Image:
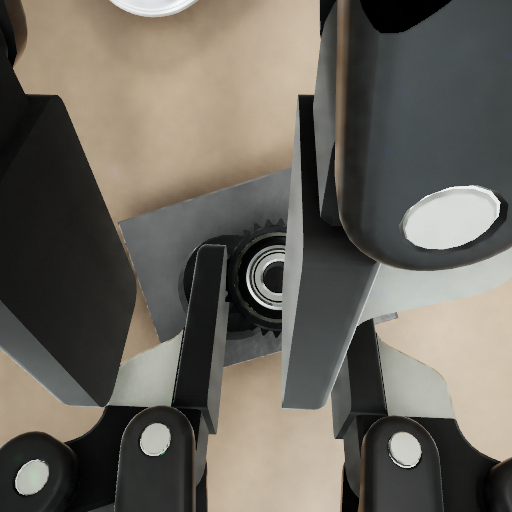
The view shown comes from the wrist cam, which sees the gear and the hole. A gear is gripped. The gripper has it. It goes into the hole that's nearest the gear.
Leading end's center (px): [277, 279]
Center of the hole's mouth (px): [231, 288]
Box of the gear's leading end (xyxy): [224, 227, 331, 334]
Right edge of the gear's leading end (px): [331, 280]
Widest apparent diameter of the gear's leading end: 107 px
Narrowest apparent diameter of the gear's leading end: 106 px
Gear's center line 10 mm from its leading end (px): [278, 277]
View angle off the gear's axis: 4°
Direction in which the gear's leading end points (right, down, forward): [0.03, 0.12, 0.99]
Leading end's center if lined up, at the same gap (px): [229, 291]
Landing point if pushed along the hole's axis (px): [277, 276]
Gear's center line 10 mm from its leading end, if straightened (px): [278, 287]
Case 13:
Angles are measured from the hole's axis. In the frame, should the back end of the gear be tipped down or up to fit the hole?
down
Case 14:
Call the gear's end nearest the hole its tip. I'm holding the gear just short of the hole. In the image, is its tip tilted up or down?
Down
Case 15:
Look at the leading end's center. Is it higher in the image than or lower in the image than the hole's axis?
Higher
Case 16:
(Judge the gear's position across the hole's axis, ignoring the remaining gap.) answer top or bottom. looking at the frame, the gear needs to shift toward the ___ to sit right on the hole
bottom
